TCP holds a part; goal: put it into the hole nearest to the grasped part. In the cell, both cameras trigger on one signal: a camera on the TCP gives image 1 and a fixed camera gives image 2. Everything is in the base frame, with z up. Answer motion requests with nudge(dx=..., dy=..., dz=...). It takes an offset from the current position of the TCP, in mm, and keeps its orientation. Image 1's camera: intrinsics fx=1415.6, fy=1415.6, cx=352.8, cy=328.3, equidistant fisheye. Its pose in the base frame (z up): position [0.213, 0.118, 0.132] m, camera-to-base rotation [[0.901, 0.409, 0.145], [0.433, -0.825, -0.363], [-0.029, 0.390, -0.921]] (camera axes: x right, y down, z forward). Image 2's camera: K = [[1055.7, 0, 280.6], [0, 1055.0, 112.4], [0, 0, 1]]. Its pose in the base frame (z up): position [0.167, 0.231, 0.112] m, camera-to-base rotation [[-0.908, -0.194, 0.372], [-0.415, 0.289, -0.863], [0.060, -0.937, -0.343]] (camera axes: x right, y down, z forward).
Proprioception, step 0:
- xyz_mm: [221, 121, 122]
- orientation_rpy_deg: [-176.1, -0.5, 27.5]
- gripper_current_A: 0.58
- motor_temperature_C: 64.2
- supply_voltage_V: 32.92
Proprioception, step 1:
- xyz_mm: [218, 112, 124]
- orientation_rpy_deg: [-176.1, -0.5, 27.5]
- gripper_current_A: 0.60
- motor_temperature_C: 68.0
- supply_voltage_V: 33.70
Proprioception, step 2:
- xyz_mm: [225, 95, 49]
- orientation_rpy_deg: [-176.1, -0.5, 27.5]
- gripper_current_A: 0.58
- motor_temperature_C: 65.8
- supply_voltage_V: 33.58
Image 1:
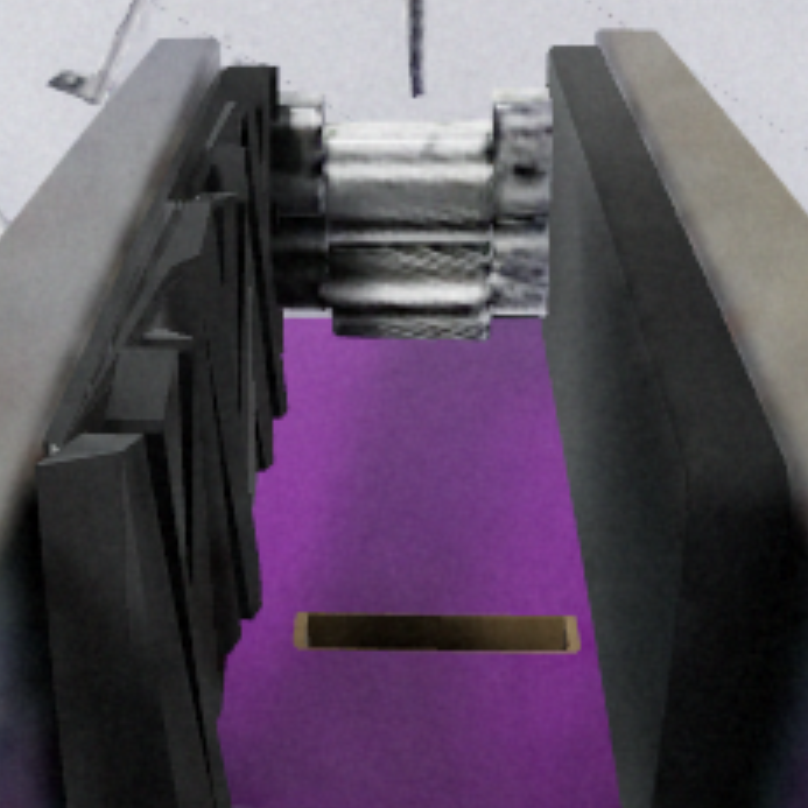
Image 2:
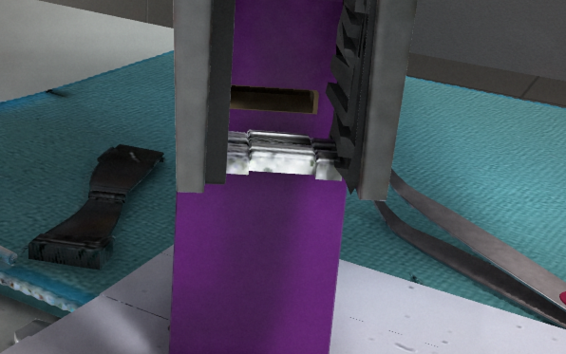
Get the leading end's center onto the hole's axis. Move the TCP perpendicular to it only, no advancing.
nudge(dx=2, dy=1, dz=-2)
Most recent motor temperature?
65.8 C
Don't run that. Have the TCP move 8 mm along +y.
nudge(dx=0, dy=8, dz=0)
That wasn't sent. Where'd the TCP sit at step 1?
[218, 112, 124]
